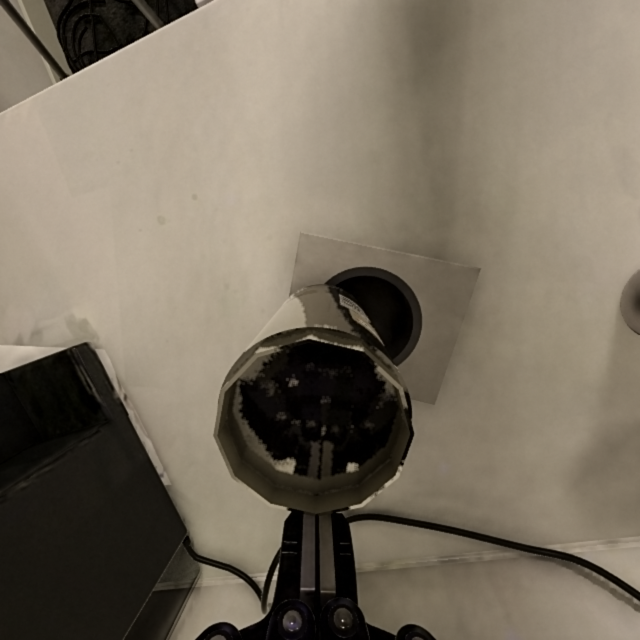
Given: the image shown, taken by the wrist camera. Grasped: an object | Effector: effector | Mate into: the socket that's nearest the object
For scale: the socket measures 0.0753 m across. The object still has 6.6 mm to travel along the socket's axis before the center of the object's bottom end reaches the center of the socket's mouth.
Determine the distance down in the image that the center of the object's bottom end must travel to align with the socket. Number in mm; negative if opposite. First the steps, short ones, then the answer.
Leading end at [321, 330], socket at [363, 323]
Gap along the axis ≈ 6.6 mm
Pushed straight in, it lands at [322, 328]
Its miss has a component of 6.5 px down in the image
Scale that way ≈ 1.21 px/mm
Offset = 6.5 / 1.21 = 5.4 mm
Answer: -5.4

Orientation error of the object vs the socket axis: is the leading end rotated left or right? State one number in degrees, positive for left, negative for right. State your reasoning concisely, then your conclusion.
Leading end at [321, 330]
50 mm back along its center line: [319, 352]
If it were straight, that would be at [311, 352]
The difference has a component of 8.1 px right
At about 1.6 px/mm, that's 8.1 / 1.6 = 5.1 mm
Its back end leans asin(5.1 / 50) = 6° that way, so its leading end points left
Answer: +6
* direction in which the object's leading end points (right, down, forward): [0.03, -0.24, 0.97]
